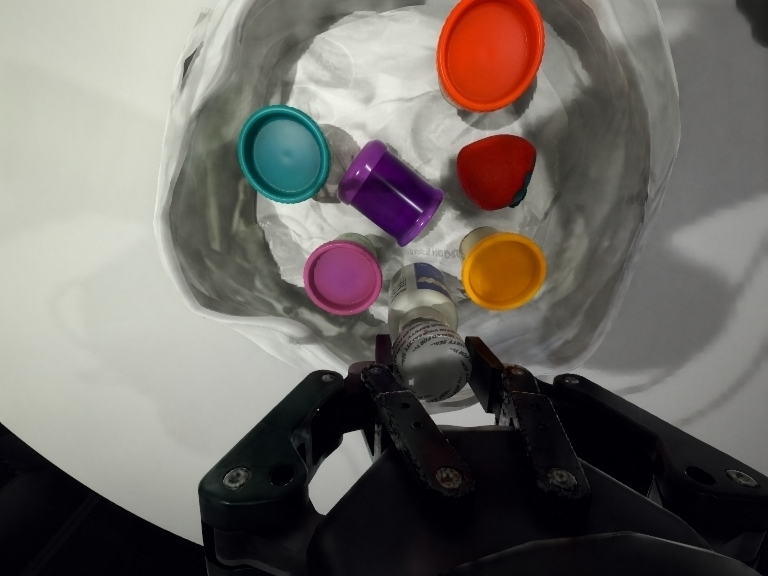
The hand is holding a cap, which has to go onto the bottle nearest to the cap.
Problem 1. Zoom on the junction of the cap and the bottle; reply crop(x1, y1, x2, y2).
crop(370, 260, 520, 410)
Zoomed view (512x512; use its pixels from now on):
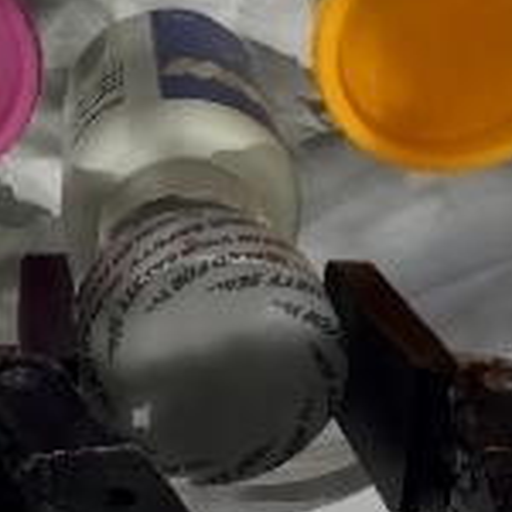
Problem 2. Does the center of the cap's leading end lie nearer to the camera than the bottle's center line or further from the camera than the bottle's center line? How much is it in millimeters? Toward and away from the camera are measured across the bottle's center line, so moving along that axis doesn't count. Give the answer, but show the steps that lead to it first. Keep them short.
Leading end at (192, 310), bottle at (189, 276)
Gap along the axis ≈ 17.4 mm
Pushed straight on, it lands at (184, 252)
Its miss has a component of 24.2 px nearer to the camera
Scale that way ≈ 4.96 px/mm
Offset = 24.2 / 4.96 = 4.9 mm
Answer: nearer, 4.9 mm
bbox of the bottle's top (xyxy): [94, 193, 284, 355]
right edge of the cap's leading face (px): (309, 291)
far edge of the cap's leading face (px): (206, 405)
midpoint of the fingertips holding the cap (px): (191, 310)
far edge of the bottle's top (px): (201, 354)
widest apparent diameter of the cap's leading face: 235 px
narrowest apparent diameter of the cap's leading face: 198 px
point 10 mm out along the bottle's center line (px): (194, 309)
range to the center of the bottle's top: 19.3 cm
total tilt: 4°
